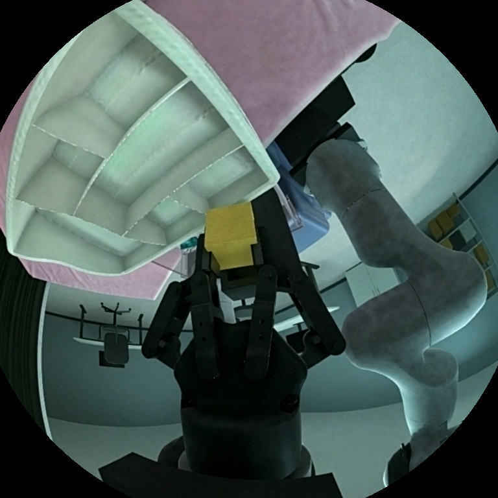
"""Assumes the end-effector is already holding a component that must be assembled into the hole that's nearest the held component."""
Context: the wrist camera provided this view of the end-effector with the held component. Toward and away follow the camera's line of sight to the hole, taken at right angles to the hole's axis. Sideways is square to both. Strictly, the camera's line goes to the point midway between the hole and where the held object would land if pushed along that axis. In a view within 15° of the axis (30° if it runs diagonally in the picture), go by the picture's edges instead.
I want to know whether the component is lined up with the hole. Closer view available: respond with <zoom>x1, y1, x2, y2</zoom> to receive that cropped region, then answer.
<zoom>180, 200, 290, 310</zoom>
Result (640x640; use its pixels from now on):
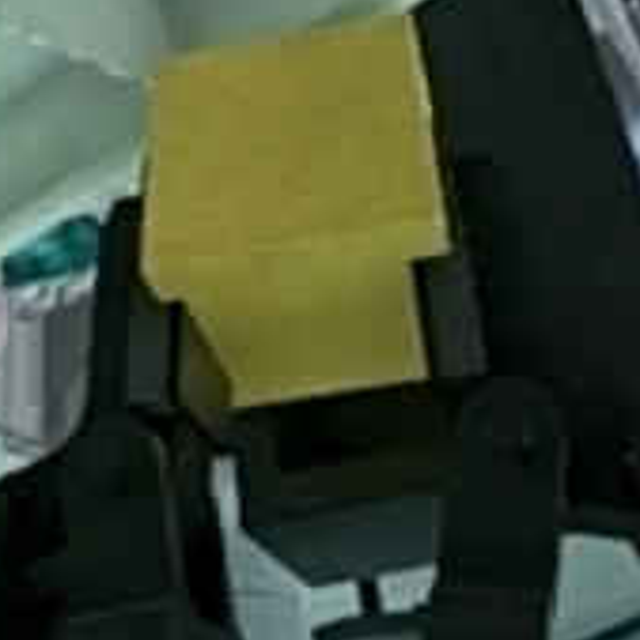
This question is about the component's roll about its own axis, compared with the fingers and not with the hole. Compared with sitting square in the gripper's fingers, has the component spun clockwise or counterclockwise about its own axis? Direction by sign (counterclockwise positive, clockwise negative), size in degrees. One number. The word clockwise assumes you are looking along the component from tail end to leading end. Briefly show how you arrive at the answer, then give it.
Across its leading end, its midline runs from (224, 306) to (458, 267)
Square in the fingers, that would run from (225, 300) to (459, 273)
So it's rolled about 4° counterclockwise
So: 4
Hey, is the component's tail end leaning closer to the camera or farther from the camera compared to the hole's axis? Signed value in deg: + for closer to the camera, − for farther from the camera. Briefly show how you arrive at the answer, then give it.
Leading end at (340, 287)
30 mm back along its center line: (292, 158)
If it were straight, that would be at (276, 171)
The difference has a component of 5.0 px farther from the camera
At about 6.05 px/mm, that's 5.0 / 6.05 = 0.8 mm
Its tail end leans asin(0.8 / 30) = 2° that way, so its leading end points closer to the camera
So: -2
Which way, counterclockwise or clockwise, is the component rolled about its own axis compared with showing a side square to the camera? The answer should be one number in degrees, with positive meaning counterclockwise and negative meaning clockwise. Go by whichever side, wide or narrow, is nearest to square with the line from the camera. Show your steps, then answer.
Across its leading end, its midline runs from (224, 306) to (458, 267)
Square to the camera, that would run from (228, 328) to (452, 246)
So it's rolled about 13° clockwise
So: -13
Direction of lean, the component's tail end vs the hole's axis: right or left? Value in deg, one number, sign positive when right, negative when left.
5
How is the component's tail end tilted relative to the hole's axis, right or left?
right
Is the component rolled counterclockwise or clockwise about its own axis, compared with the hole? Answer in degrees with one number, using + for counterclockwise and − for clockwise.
-2
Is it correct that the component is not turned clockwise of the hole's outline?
No
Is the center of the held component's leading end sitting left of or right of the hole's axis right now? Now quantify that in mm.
0.4 mm left
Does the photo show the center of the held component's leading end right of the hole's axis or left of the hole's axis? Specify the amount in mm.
0.4 mm left
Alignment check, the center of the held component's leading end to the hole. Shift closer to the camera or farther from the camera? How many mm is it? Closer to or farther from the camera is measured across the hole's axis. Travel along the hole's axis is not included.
0.4 mm closer
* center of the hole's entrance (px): (375, 346)
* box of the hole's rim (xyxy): [258, 227, 508, 474]
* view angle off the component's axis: 35°
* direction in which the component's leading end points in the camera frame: [0.15, 0.54, 0.83]
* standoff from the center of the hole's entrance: 20.0 mm
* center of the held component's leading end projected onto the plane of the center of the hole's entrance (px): (372, 346)
